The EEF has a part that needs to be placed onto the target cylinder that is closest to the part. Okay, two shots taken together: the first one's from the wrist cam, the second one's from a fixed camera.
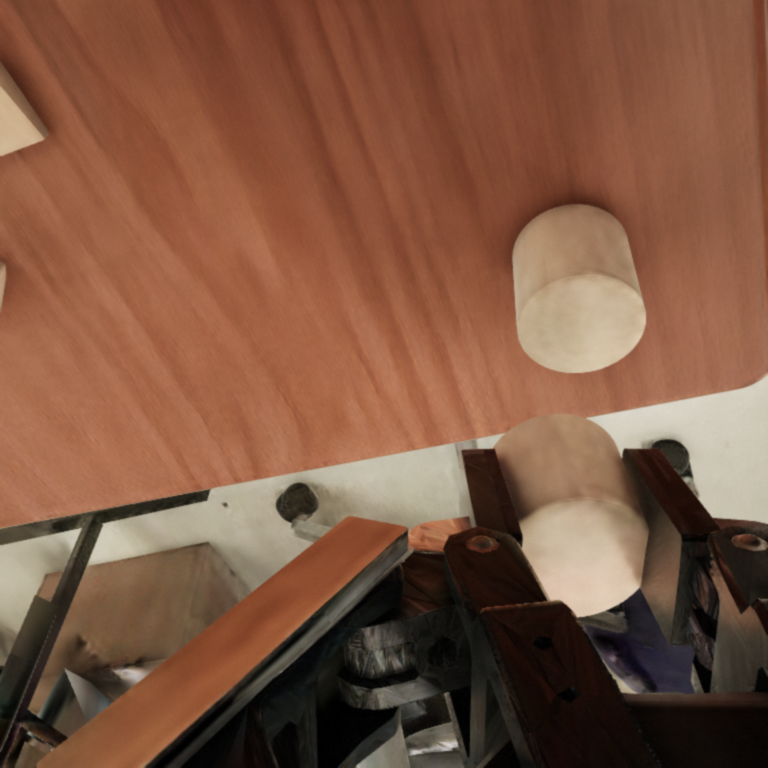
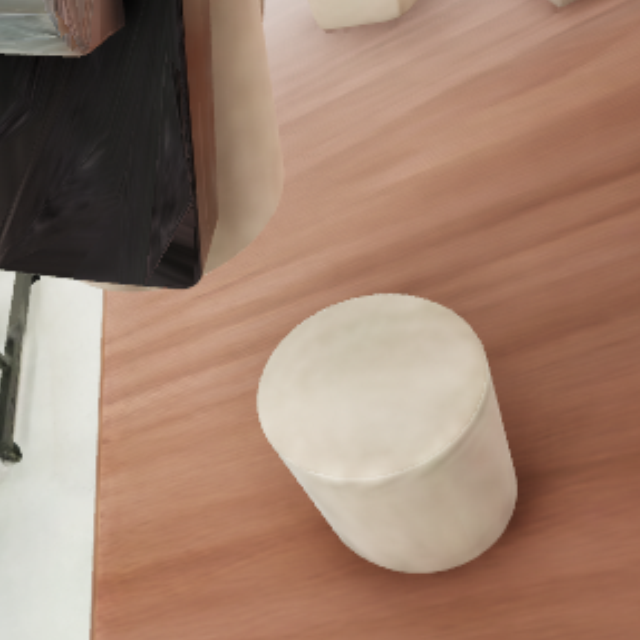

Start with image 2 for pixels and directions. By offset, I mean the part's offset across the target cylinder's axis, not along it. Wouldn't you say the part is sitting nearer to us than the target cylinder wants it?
No

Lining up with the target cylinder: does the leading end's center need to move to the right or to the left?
Right

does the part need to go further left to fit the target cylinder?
no

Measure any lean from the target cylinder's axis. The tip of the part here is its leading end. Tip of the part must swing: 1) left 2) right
2

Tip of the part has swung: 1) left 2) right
1

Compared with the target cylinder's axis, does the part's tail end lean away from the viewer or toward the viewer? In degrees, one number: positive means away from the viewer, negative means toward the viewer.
-10

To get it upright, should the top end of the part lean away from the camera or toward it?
away

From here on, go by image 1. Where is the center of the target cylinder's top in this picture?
(580, 327)

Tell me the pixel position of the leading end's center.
(551, 469)

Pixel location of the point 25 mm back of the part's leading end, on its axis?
(574, 546)

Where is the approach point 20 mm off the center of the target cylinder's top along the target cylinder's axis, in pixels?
(591, 387)

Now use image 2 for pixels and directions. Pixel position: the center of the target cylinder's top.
(361, 377)

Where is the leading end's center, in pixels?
(159, 197)

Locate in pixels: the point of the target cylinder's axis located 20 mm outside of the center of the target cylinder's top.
(312, 271)

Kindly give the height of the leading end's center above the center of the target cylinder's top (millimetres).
29.3 mm

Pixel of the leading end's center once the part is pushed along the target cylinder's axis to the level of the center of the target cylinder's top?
(253, 347)

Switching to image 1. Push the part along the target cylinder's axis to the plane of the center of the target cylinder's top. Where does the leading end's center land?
(541, 378)

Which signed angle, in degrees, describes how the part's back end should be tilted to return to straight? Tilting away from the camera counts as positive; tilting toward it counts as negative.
+13°

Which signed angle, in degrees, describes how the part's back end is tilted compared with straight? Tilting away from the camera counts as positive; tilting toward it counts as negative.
-13°
